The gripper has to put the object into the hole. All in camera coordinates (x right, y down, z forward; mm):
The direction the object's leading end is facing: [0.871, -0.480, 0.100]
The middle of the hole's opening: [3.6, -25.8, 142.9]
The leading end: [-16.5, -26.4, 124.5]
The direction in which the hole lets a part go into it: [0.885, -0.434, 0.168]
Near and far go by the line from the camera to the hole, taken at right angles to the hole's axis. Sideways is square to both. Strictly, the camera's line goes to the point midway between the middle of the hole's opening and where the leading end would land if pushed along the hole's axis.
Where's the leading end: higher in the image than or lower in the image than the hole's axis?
higher
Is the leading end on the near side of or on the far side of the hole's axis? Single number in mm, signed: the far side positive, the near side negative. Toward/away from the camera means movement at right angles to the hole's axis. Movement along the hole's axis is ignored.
-13.0
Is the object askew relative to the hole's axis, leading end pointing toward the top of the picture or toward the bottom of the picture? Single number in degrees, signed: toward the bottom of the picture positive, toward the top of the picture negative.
-3
